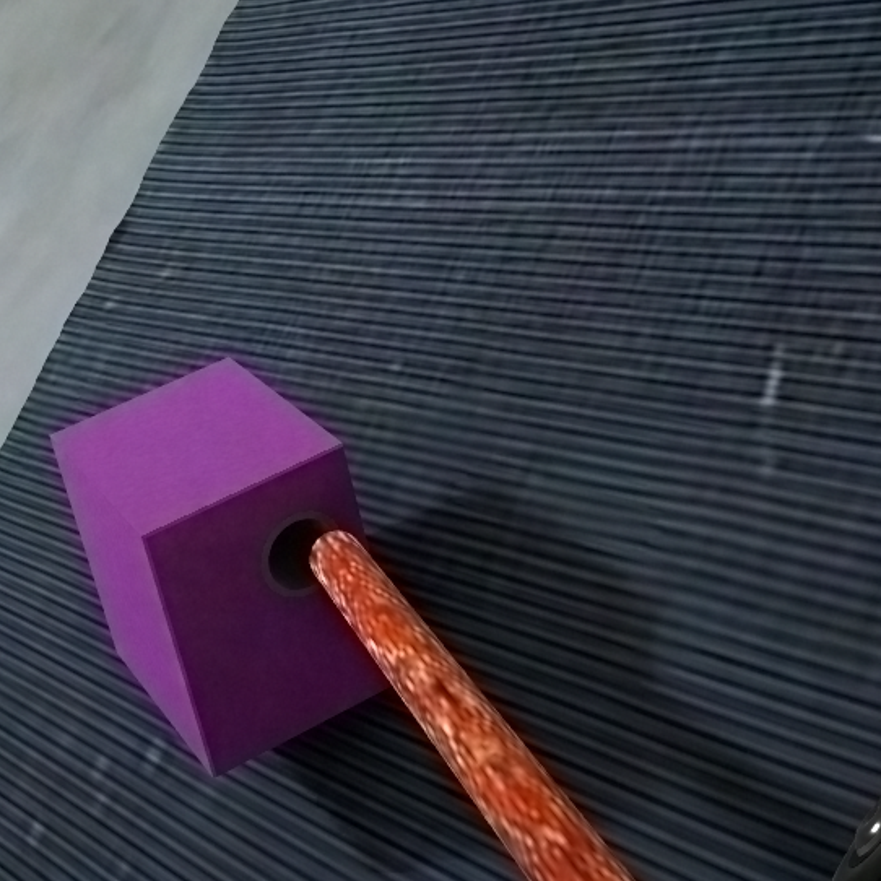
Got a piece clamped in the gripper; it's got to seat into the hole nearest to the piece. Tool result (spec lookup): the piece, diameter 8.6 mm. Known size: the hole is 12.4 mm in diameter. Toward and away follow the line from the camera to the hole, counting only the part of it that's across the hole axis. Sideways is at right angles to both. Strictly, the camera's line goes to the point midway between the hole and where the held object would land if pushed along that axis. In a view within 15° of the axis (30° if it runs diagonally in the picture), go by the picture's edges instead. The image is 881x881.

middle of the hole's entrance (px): (302, 554)
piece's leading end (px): (335, 556)
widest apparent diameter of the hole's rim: 76 px
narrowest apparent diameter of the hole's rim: 61 px
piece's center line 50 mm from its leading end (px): (430, 682)
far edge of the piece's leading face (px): (353, 573)
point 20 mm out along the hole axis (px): (361, 608)
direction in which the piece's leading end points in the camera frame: [-0.16, -0.09, 0.98]
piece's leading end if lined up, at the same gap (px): (333, 582)
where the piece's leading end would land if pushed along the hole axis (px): (304, 528)
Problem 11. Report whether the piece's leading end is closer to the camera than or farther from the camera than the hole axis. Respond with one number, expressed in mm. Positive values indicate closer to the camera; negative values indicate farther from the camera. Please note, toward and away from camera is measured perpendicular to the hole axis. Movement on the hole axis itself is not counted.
3
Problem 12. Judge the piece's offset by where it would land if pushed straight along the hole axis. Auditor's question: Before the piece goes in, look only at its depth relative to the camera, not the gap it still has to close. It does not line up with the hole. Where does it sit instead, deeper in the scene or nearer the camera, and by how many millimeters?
Nearer the camera, 3 mm
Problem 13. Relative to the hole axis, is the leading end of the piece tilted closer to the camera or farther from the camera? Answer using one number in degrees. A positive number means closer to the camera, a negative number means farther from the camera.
-15
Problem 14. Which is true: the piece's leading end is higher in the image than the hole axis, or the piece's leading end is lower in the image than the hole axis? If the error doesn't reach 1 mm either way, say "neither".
higher
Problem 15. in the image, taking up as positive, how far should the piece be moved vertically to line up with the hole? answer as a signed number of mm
-3 mm
